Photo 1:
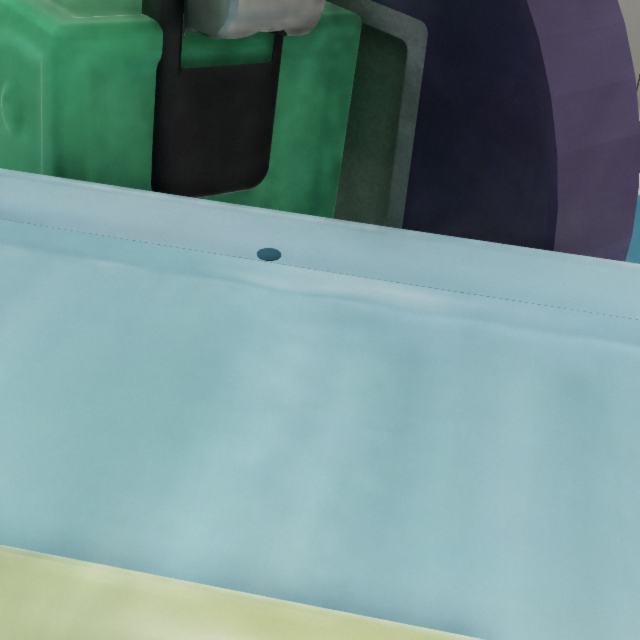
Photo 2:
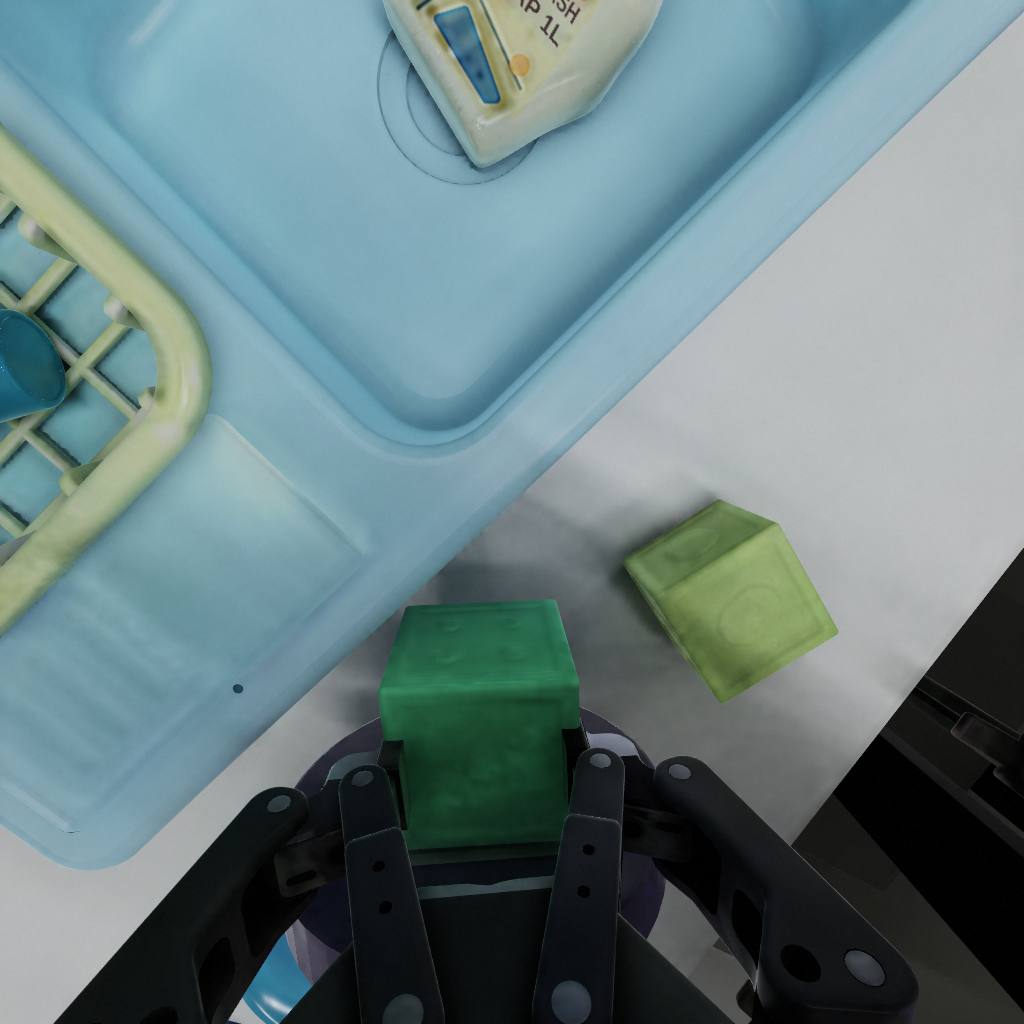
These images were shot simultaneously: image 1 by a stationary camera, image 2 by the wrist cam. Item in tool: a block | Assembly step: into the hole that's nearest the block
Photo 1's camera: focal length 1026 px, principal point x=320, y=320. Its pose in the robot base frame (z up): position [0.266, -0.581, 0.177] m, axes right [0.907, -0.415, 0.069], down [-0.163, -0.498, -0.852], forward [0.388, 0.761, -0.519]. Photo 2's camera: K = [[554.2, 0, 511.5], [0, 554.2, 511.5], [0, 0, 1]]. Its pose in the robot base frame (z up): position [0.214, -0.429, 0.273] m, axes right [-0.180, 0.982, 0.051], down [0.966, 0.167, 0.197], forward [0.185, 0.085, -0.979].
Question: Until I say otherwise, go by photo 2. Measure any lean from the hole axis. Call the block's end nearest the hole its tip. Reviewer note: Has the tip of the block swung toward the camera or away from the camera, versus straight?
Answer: The tip has swung 4° away from the camera.
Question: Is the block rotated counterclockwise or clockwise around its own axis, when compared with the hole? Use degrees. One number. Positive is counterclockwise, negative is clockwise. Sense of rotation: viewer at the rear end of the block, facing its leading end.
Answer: 0
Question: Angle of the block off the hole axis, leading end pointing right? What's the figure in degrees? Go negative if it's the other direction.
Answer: -1
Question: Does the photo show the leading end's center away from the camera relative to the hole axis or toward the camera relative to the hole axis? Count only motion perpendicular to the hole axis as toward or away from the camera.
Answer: toward
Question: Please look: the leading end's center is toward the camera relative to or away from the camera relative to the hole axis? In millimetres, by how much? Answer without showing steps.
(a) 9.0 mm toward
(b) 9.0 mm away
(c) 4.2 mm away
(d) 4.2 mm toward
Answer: d
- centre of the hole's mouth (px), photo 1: x=294, y=143
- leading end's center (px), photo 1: x=259, y=119
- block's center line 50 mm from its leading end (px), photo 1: x=9, y=147
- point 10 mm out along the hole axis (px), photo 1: x=251, y=153
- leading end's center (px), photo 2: x=489, y=780
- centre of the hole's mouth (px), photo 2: x=473, y=786
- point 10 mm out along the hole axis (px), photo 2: x=472, y=760
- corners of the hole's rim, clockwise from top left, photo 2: x=404, y=742, x=546, y=733, x=565, y=843, x=376, y=857
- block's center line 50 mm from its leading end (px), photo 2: x=483, y=648
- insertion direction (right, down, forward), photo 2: [0.05, 0.98, 0.20]
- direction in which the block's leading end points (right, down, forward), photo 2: [0.03, 0.96, 0.26]
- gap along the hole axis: 4.6 mm
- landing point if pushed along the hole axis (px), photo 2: x=490, y=792
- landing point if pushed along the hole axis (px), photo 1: x=278, y=115
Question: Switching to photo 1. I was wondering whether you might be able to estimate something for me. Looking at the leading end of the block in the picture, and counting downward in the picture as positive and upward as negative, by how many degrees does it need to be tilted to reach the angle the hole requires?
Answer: -4°
